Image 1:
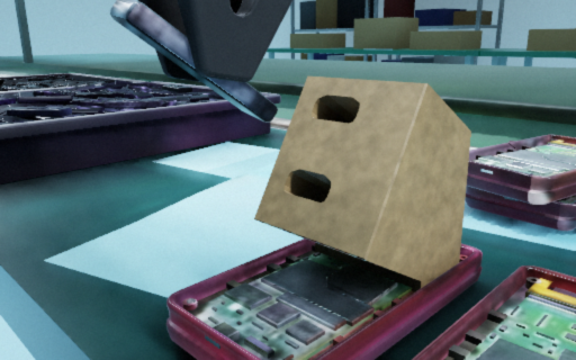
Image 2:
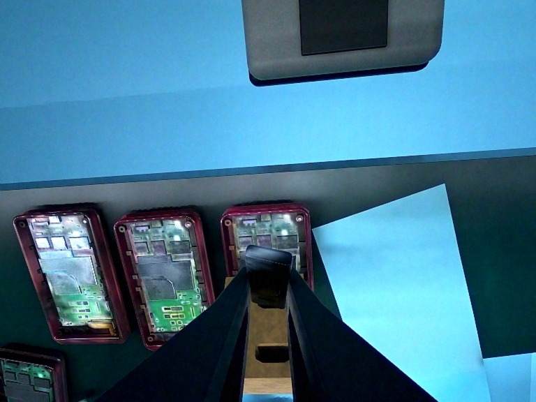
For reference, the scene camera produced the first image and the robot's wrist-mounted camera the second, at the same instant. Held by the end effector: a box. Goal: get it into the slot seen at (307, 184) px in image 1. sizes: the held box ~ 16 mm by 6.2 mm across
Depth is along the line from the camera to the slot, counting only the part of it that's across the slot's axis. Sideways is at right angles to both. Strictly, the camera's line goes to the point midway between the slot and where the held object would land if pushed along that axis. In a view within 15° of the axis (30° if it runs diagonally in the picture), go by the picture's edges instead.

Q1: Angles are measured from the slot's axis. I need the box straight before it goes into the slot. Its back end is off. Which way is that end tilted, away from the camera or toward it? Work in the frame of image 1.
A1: Away from the camera.

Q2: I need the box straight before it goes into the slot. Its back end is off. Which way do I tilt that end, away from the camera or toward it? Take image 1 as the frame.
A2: Toward the camera.

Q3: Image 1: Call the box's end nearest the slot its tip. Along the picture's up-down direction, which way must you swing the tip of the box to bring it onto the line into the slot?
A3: Upward

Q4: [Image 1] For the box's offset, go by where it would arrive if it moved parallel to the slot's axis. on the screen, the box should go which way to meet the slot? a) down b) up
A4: a

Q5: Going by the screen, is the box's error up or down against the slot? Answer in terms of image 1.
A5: The error is up on the screen.

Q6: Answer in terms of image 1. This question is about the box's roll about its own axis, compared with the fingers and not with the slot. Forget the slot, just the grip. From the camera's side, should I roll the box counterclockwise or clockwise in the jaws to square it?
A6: counterclockwise

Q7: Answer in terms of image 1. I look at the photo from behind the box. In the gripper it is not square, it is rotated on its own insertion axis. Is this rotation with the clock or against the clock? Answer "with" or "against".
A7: with

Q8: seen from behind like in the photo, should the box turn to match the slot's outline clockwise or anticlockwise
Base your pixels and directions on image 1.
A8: anticlockwise
